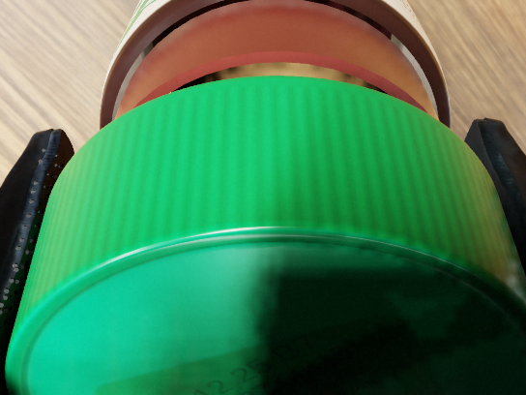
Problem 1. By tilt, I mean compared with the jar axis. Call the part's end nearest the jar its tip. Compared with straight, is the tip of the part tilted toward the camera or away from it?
The tip is tilted 11° toward the camera.
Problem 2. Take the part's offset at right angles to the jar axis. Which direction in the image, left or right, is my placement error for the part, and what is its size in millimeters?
Left, 0.8 mm
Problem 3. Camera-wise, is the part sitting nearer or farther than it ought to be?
farther
